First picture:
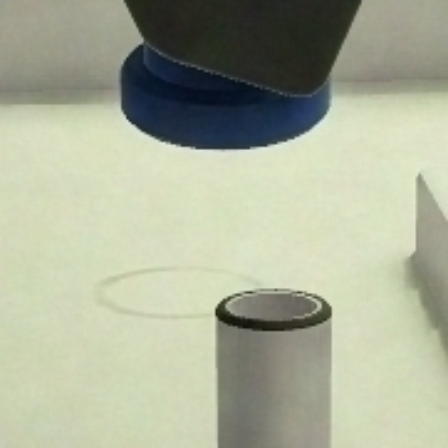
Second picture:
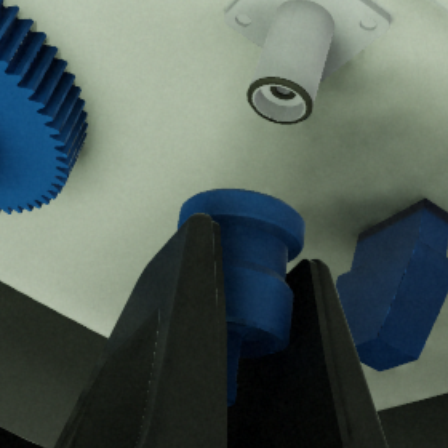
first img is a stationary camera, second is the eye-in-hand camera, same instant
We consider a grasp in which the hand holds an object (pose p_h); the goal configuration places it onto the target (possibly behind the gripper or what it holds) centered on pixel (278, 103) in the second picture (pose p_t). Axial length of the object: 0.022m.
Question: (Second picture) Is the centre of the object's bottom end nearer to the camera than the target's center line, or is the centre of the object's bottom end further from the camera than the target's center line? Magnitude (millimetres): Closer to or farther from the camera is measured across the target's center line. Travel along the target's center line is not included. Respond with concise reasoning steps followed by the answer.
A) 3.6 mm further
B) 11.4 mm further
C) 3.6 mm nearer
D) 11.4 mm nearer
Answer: The second picture: leading end at (243, 216), target at (278, 103)
The first picture: leading end at (226, 109), target at (273, 305)
Let g be the gap along the axis, d the offset away from the second picture's camera, and s the offset to the right in the second picture
s ≈ 0.0 mm
In the second picture it looks 13.8 mm out along the axis: 0.77 g + 0.64 d = 13.8
In the first picture it looks 13.6 mm out along the axis: 0.95 g - 0.15 d - 0.26 s = 13.6
Solving: g = 14.9 mm, d = 3.6 mm
Answer: A

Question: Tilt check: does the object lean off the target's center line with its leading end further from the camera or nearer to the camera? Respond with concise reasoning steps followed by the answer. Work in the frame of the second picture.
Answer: If it were straight, the object would be seen about 59° from end-on
It's seen about 64° from end-on
Its rear end leans 64 - 59 = 5° further from the camera, so its leading end points nearer to the camera
Answer: nearer

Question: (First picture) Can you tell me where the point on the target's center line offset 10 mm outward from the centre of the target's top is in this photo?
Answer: (273, 169)

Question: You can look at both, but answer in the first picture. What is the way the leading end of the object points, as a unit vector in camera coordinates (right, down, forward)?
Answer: [0.00, 0.90, 0.44]

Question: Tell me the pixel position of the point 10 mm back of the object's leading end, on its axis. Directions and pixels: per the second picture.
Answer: (231, 296)

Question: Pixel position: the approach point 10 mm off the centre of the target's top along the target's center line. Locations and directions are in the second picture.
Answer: (258, 167)

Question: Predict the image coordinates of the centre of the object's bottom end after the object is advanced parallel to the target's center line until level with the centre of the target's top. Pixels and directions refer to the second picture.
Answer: (273, 121)

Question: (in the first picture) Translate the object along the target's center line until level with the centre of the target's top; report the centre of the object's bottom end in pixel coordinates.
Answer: (227, 313)
